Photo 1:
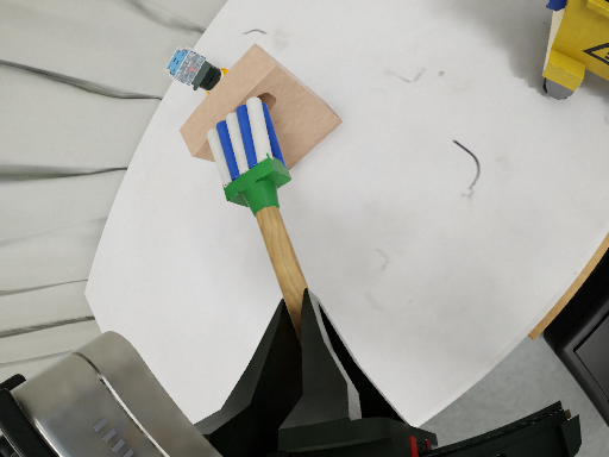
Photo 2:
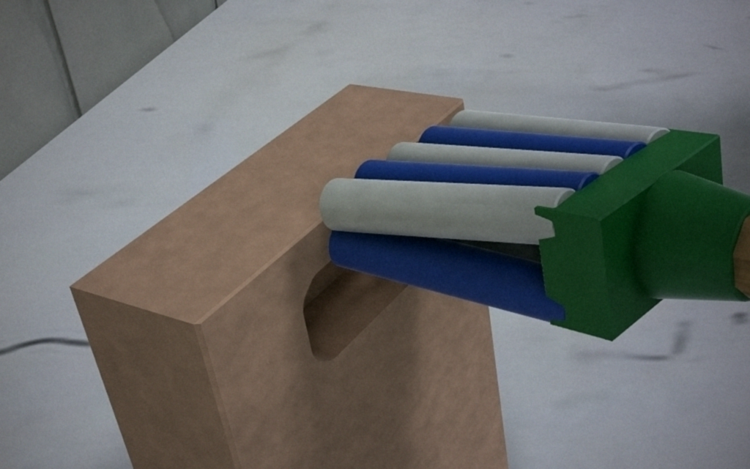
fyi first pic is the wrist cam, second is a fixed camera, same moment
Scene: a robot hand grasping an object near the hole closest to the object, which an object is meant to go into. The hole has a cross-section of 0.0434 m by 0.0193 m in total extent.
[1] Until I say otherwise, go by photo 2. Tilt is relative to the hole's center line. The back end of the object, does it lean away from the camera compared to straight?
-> No
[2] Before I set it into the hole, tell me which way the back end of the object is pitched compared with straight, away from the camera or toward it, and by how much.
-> Toward the camera by 11°
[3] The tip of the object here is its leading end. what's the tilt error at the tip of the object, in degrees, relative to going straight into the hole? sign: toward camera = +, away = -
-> -11°
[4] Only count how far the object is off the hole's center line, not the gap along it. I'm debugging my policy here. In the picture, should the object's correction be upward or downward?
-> Downward
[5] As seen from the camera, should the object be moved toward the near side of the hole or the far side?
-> far
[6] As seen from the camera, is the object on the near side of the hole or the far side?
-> near
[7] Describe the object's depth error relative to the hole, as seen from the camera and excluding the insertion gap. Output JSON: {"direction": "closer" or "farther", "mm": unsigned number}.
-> {"direction": "closer", "mm": 13.9}
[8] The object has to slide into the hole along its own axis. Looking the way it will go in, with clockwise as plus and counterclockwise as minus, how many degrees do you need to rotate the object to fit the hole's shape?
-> -4°
